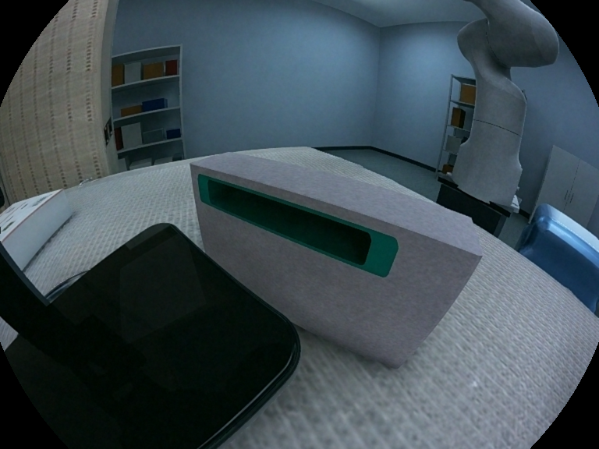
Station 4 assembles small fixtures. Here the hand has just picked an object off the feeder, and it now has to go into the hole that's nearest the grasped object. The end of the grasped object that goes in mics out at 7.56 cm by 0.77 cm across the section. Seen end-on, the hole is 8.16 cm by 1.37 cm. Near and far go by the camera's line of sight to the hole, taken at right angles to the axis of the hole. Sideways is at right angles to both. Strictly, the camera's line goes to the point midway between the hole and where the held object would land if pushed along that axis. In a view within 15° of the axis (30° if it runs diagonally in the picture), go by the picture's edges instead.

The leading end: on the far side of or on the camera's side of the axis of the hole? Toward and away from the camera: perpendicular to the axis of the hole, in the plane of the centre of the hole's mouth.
Camera's side
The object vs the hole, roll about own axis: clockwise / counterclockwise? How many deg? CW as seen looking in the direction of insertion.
1° counterclockwise
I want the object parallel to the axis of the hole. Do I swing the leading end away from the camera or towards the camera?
Away
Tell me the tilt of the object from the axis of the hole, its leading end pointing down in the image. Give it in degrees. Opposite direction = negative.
-3
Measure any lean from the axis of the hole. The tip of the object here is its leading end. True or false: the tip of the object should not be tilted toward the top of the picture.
True
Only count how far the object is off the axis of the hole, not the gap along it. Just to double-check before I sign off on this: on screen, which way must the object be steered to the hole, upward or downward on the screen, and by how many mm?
Upward, 4.2 mm
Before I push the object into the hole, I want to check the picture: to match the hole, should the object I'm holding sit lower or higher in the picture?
higher
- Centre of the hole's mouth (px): (270, 214)
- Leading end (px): (216, 265)
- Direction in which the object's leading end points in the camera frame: [0.62, -0.53, 0.58]
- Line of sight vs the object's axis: 78°
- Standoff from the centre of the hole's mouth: 0.0329 m
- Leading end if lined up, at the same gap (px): (205, 255)
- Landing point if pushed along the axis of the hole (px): (280, 220)
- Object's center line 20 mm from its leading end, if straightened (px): (162, 303)
